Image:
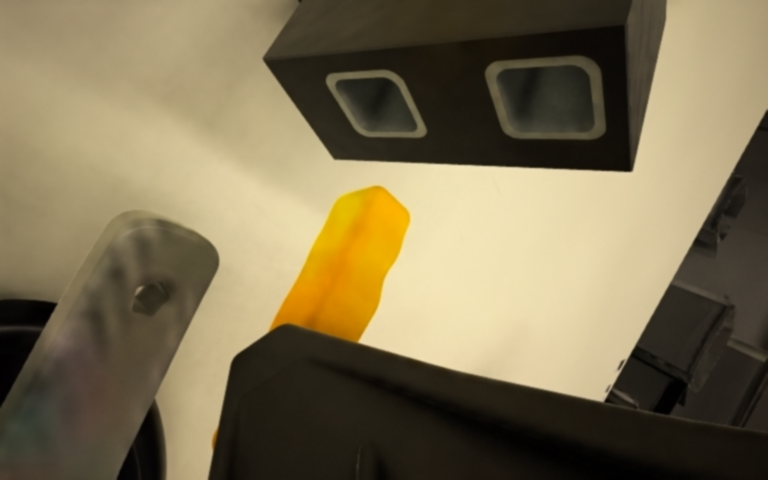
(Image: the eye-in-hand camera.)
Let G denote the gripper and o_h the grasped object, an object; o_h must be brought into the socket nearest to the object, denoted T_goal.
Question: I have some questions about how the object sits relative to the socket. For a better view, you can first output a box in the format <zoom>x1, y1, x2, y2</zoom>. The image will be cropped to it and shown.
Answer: <zoom>190, 0, 580, 390</zoom>
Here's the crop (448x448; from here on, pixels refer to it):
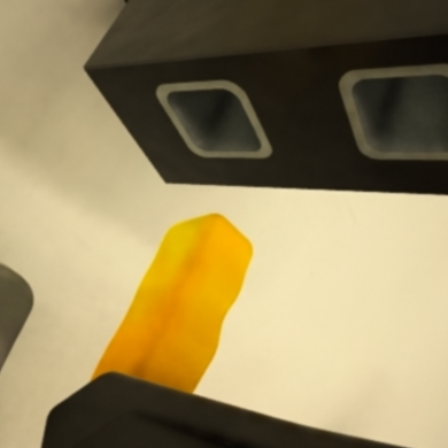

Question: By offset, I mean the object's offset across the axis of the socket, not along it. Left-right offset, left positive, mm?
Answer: -9.1 mm

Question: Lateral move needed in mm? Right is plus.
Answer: -9.1 mm

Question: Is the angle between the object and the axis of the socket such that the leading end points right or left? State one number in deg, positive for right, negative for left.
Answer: 0

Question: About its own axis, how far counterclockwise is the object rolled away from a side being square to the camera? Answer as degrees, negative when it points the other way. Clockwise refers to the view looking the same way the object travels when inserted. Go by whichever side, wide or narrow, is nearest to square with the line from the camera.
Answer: -31

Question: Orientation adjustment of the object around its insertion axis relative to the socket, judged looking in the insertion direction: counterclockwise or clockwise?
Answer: clockwise

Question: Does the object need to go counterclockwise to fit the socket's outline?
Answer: No
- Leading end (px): (218, 229)
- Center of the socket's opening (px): (214, 122)
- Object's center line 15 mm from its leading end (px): (183, 303)
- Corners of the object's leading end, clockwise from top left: (177, 216), (219, 205), (260, 243), (218, 250)
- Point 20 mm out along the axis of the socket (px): (170, 207)
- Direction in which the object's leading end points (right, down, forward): [0.38, -0.83, 0.41]
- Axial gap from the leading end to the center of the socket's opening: 20.1 mm
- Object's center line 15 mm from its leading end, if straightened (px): (183, 304)
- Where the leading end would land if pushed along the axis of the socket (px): (259, 142)
